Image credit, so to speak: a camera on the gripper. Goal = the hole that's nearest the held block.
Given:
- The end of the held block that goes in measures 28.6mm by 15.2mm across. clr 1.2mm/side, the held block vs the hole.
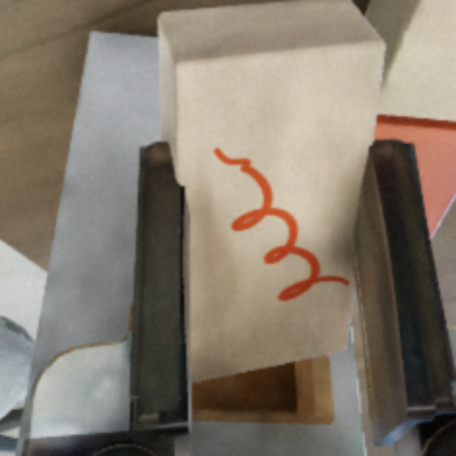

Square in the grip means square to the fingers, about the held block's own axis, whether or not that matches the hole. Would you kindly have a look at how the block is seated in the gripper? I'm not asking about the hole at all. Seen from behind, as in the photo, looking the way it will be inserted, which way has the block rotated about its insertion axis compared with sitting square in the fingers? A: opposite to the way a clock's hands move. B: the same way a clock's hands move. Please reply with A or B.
A
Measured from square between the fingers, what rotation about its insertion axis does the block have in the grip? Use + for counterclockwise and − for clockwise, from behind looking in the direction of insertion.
10.7°
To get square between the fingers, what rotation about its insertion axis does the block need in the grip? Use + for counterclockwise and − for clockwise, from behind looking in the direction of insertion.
-10.7°
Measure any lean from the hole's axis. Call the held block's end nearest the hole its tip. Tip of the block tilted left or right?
Right
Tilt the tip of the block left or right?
Left
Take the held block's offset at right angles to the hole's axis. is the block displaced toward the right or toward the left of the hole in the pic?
toward the right
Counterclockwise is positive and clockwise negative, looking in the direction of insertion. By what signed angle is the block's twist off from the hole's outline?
+12.1°
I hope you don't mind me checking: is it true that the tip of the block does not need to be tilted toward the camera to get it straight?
Yes
